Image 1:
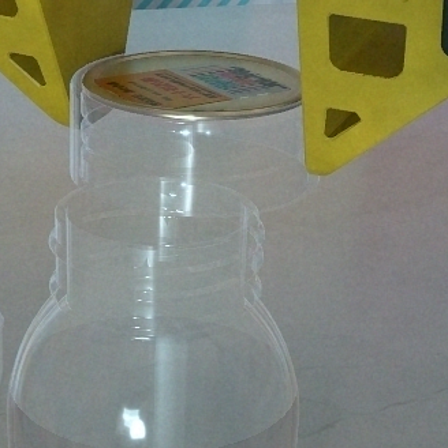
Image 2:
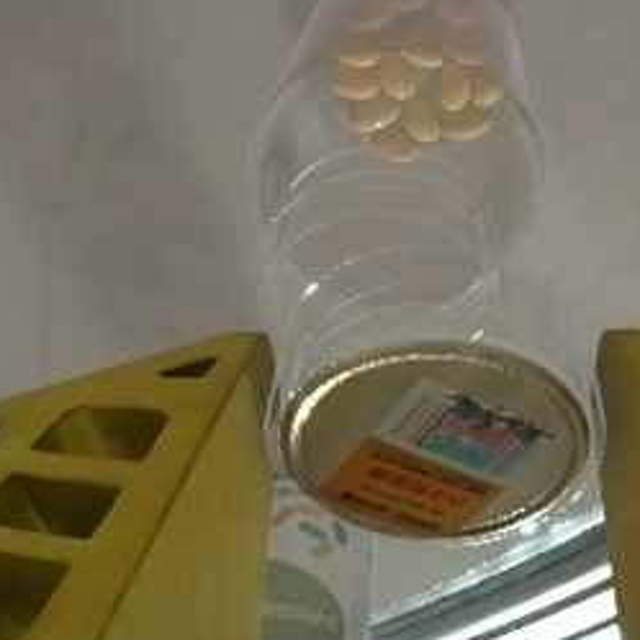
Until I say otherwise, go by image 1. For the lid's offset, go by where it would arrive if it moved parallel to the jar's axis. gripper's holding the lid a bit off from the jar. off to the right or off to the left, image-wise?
to the right

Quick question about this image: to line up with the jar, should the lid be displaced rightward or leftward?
It should be displaced leftward.

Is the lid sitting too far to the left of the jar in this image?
No

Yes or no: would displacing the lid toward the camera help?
No

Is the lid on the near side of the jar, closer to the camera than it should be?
Yes

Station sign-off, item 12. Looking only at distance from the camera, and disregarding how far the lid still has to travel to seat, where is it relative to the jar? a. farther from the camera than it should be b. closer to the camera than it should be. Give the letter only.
b
